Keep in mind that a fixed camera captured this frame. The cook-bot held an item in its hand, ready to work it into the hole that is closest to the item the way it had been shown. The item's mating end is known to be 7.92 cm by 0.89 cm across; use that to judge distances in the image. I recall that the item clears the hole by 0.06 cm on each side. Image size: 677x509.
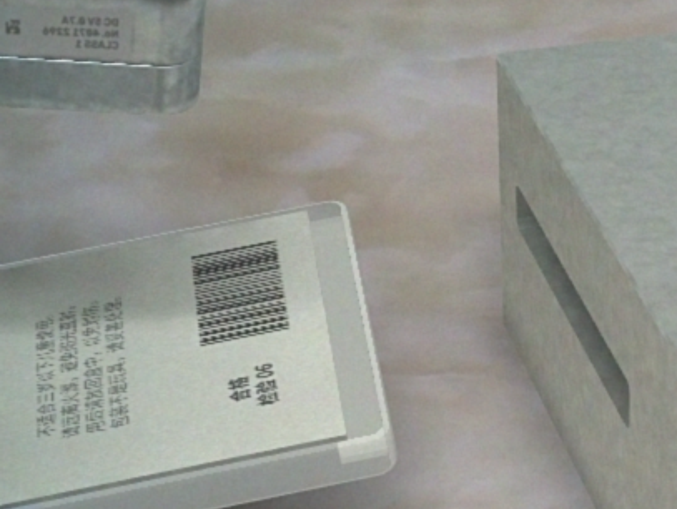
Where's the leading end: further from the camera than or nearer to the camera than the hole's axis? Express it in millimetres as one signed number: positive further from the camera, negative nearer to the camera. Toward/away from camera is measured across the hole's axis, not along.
0.0
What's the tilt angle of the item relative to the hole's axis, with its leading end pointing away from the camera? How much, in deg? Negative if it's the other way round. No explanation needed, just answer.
-9
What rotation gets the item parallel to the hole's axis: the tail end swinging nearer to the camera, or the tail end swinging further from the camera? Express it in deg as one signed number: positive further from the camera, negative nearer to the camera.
-9
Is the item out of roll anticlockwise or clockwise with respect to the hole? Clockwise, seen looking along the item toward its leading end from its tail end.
clockwise
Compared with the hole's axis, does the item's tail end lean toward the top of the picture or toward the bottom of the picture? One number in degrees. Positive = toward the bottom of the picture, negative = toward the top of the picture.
3
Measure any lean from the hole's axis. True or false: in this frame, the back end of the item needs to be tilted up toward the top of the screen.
True
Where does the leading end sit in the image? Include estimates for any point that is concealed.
[373, 325]
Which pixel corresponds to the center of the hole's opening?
[569, 299]
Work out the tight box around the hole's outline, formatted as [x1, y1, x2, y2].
[515, 181, 629, 432]
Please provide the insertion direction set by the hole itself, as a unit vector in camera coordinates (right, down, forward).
[0.96, -0.15, 0.25]
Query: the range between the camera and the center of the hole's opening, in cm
47.5 cm
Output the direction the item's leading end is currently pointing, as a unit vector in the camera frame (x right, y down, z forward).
[0.98, -0.20, 0.09]
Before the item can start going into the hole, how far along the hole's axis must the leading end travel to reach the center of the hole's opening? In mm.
37.8 mm
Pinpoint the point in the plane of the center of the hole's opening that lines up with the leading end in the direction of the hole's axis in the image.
[568, 297]
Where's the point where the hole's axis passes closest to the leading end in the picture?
[373, 327]
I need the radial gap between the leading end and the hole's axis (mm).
0.4 mm
